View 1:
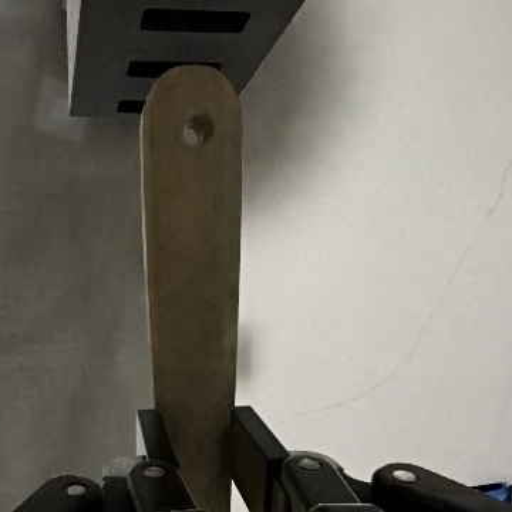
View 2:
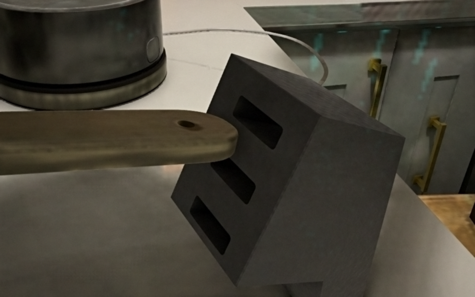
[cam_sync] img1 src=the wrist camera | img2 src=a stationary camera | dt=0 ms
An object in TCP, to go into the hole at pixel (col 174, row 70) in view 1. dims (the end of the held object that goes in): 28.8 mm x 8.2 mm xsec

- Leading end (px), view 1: (190, 68)
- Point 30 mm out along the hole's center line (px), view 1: (177, 161)
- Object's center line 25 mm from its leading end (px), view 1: (191, 158)
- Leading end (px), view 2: (229, 133)
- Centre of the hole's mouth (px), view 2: (231, 174)
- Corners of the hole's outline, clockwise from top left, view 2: (217, 146), (256, 185), (246, 206), (209, 165)
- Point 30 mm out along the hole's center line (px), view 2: (164, 166)
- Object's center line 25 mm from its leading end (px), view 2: (167, 136)
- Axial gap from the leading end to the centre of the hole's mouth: 0.95 cm
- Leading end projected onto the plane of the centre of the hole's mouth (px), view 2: (249, 137)
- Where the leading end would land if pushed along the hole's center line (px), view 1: (188, 36)

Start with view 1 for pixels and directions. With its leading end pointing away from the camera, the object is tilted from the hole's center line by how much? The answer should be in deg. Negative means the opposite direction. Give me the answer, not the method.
-11

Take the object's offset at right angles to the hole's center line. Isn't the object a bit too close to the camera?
Yes

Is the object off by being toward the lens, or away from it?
Toward the lens, 16.0 mm.

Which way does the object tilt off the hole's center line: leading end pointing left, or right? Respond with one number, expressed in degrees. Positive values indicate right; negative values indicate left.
2

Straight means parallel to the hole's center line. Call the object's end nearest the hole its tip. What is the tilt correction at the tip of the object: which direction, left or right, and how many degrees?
Left, 2°

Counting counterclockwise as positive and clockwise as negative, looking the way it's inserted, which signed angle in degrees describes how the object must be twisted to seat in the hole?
-4°

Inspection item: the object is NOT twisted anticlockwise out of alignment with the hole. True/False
False

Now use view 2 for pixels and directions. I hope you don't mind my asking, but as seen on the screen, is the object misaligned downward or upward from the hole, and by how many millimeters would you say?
Upward, 15.1 mm
